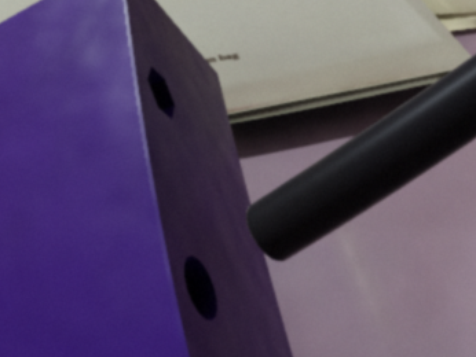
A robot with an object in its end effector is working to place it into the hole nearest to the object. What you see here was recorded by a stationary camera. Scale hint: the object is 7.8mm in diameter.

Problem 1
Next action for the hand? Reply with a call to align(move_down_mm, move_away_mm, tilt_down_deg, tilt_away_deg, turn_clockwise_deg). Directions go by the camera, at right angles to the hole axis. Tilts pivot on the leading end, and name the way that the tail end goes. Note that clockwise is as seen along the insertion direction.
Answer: align(3.8, 7.7, 11, 5, 0)

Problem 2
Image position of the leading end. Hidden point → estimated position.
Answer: [261, 236]

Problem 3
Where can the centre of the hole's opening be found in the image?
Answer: [201, 288]

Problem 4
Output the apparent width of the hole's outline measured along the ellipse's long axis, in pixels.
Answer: 68

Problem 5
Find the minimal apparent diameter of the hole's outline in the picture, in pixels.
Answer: 26

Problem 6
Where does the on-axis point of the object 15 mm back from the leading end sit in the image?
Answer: [366, 169]

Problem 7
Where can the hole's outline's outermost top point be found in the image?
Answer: [189, 255]

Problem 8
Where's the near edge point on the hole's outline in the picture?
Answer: [188, 293]

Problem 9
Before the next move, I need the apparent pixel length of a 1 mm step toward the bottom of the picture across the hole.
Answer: 7.1

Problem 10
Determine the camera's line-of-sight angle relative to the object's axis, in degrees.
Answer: 70

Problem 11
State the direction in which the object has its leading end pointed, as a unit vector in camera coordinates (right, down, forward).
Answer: [-0.81, 0.56, 0.16]

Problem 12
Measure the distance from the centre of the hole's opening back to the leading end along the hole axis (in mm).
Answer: 12.8

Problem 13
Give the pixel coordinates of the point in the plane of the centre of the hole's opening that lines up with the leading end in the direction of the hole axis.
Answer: [170, 267]

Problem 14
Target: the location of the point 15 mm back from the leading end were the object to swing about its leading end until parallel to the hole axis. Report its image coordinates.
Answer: [379, 192]
